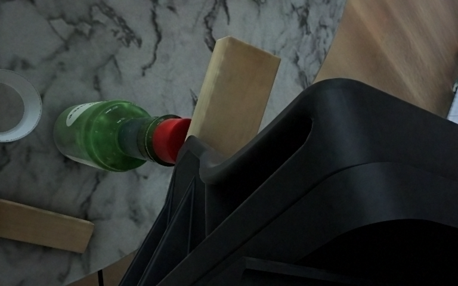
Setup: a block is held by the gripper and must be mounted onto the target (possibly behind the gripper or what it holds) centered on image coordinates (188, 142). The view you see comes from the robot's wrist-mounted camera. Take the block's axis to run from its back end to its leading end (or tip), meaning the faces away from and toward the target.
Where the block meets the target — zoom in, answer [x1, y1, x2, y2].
[80, 0, 360, 280]
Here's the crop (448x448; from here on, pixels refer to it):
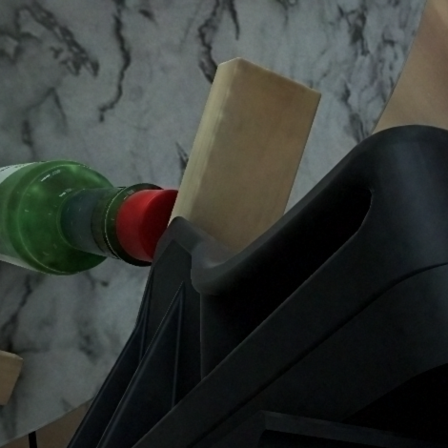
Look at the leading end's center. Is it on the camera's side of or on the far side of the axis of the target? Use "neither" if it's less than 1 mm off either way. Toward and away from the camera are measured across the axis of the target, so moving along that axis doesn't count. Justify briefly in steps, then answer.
Leading end at x=217, y=210, target at x=173, y=227
Gap along the axis ≈ 19.6 mm
Pushed straight on, it lands at x=180, y=209
Its miss has a component of 5.4 px away from the camera
Scale that way ≈ 2.87 px/mm
Offset = 5.4 / 2.87 = 1.9 mm
Final answer: Far side
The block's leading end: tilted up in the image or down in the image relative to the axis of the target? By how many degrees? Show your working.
Leading end at x=217, y=210
10 mm back along its center line: x=230, y=214
If it were straight, that would be at x=239, y=211
The difference has a component of 3.8 px down in the image
At about 3.84 px/mm, that's 3.8 / 3.84 = 1.0 mm
Its back end leans asin(1.0 / 10) = 6° that way, so its leading end points up in the image
Final answer: Up, 6°
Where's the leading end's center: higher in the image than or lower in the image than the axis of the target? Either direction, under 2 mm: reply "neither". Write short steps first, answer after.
Leading end at x=217, y=210, target at x=173, y=227
Gap along the axis ≈ 19.6 mm
Pushed straight on, it lands at x=180, y=209
Its miss has a component of 18.4 px up in the image
Scale that way ≈ 3.33 px/mm
Offset = 18.4 / 3.33 = 5.5 mm
Final answer: Higher
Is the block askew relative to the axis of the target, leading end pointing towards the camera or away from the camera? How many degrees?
Away, 15°
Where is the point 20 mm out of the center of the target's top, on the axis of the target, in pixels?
x=211, y=230
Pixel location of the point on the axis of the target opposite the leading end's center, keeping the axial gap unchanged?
x=210, y=230
